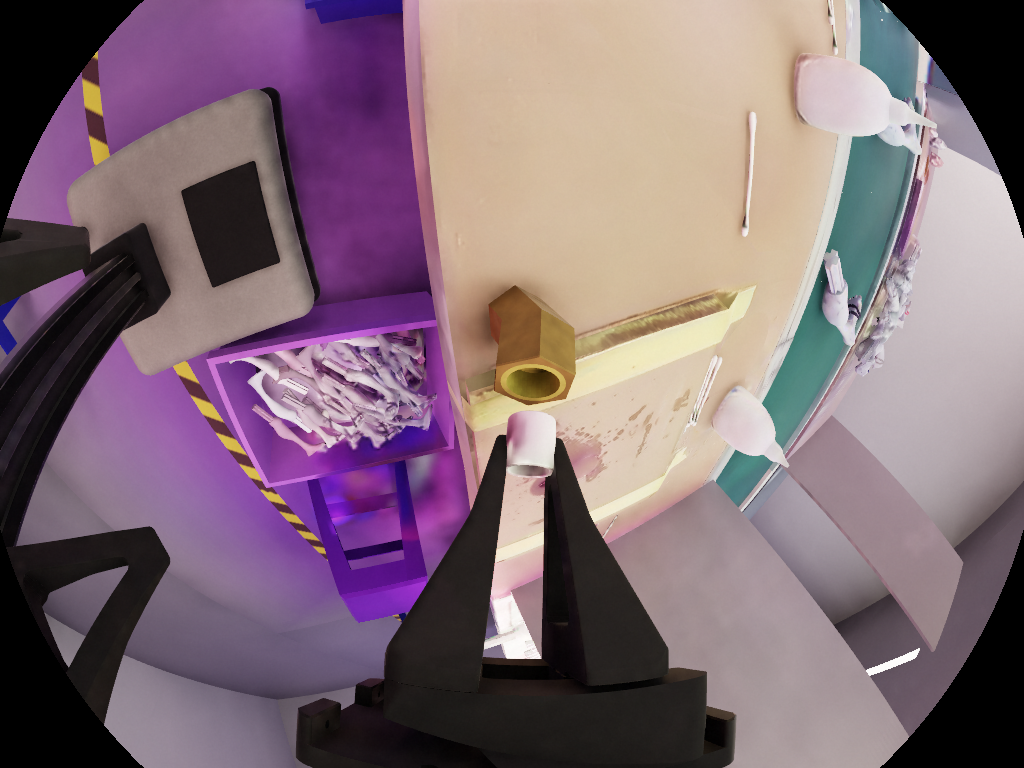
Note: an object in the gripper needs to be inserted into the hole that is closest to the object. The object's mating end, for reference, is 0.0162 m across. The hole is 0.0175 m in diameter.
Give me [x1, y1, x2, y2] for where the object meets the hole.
[450, 350, 610, 510]
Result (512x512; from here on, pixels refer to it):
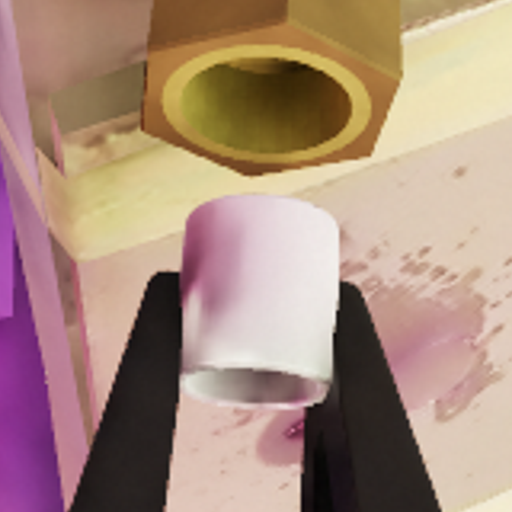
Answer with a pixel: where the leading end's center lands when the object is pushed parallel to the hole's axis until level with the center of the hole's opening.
(265, 152)
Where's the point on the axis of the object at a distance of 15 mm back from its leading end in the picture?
(254, 363)
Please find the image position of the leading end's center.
(261, 225)
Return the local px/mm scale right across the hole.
9.8
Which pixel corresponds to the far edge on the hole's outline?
(263, 153)
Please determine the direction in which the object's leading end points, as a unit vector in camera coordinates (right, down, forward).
[0.07, -0.87, 0.49]
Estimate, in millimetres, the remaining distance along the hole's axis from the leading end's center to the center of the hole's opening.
8.8 mm
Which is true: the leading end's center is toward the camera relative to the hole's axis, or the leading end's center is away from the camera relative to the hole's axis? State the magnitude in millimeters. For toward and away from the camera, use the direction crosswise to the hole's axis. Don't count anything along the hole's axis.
Away, 8.6 mm
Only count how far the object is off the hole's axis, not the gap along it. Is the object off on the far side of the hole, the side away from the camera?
Yes
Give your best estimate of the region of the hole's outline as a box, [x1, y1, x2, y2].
[180, 57, 352, 153]
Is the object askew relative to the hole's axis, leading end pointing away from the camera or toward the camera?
Toward
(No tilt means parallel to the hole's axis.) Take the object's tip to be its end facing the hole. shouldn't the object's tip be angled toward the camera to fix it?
no
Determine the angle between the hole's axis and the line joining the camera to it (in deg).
56.1 deg
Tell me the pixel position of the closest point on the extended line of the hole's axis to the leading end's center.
(261, 183)
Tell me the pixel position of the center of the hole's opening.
(266, 108)
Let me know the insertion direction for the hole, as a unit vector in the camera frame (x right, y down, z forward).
[0.08, -0.83, 0.55]
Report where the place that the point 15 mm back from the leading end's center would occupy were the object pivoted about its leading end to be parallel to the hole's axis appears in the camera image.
(253, 359)
